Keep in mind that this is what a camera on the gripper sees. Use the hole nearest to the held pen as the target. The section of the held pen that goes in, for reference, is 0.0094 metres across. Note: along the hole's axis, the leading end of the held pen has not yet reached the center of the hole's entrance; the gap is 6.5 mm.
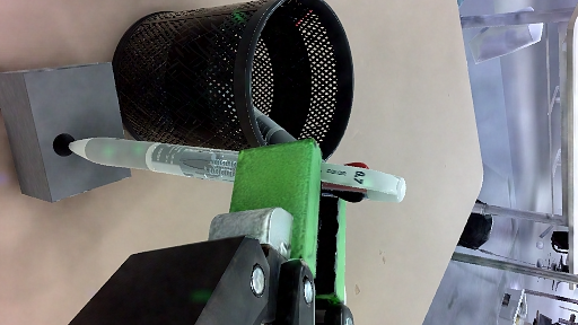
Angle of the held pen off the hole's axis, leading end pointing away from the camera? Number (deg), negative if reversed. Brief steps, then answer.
If it were straight, the held pen would be seen about 28° from end-on
It's seen about 34° from end-on
Its back end leans 34 - 28 = 6° further from the camera, so its leading end points nearer to the camera
So: -6
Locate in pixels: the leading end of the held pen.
[71, 146]
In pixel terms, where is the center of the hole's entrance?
[64, 145]
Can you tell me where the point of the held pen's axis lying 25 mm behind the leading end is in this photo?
[110, 151]
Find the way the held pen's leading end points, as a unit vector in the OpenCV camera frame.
[-0.84, -0.10, 0.53]
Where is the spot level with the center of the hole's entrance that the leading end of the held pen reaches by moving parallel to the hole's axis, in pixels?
[64, 145]
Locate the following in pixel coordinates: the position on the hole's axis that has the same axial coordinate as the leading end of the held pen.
[72, 146]
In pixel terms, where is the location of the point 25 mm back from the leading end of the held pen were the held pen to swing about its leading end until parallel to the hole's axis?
[105, 151]
